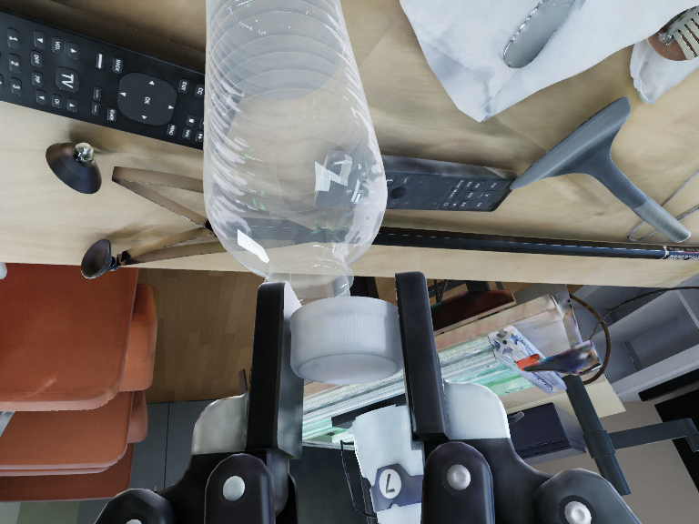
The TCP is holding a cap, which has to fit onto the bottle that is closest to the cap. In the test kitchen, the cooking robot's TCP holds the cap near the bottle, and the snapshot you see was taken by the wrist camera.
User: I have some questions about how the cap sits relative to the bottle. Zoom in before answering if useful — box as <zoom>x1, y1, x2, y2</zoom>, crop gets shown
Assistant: <zoom>240, 150, 550, 460</zoom>
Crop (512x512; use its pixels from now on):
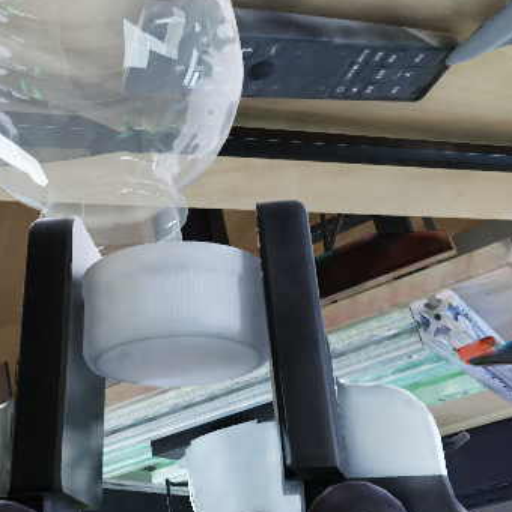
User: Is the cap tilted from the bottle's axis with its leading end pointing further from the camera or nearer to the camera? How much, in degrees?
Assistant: Nearer, 1°
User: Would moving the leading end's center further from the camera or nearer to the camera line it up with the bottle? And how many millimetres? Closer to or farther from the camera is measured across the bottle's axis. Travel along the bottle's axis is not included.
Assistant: Further, 17.0 mm
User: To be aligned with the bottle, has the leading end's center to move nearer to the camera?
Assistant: No
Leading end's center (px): (177, 282)
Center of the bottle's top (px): (114, 226)
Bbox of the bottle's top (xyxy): [37, 186, 188, 261]
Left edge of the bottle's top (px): (37, 237)
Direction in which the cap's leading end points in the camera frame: [-0.03, -0.86, 0.51]
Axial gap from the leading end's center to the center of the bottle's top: 20.5 mm
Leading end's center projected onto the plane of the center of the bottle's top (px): (157, 168)
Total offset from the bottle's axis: 19.2 mm
